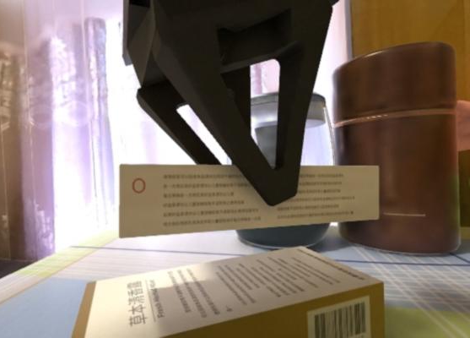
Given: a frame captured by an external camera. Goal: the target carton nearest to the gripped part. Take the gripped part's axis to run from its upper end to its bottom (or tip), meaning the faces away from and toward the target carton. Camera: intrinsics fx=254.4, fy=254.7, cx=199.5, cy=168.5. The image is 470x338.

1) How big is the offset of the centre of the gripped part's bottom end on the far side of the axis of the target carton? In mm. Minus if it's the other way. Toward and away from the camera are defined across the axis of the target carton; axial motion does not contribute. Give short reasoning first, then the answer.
Bottom at (251, 219), target carton at (227, 281)
Gap along the axis ≈ 33.0 mm
Pushed straight on, it lands at (254, 284)
Its miss has a component of 2.6 px closer to the camera
Scale that way ≈ 0.92 px/mm
Offset = 2.6 / 0.92 = 2.8 mm
Answer: -2.8
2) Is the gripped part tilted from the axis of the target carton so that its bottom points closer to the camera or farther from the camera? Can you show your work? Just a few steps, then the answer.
If it were straight, the gripped part would be seen about 77° from end-on
It's seen about 79° from end-on
Its upper end leans 79 - 77 = 2° farther from the camera, so its bottom points closer to the camera
Answer: Closer
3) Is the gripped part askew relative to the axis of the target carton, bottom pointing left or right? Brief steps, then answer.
Bottom at (251, 219)
10 mm back along its center line: (251, 199)
If it were straight, that would be at (250, 199)
The difference has a component of 1.0 px right
At about 2.03 px/mm, that's 1.0 / 2.03 = 0.5 mm
Its upper end leans asin(0.5 / 10) = 3° that way, so its bottom points left
Answer: Left
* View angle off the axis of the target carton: 65°
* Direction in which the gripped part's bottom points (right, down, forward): [0.00, 1.00, 0.00]
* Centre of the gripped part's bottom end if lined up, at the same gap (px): (224, 218)
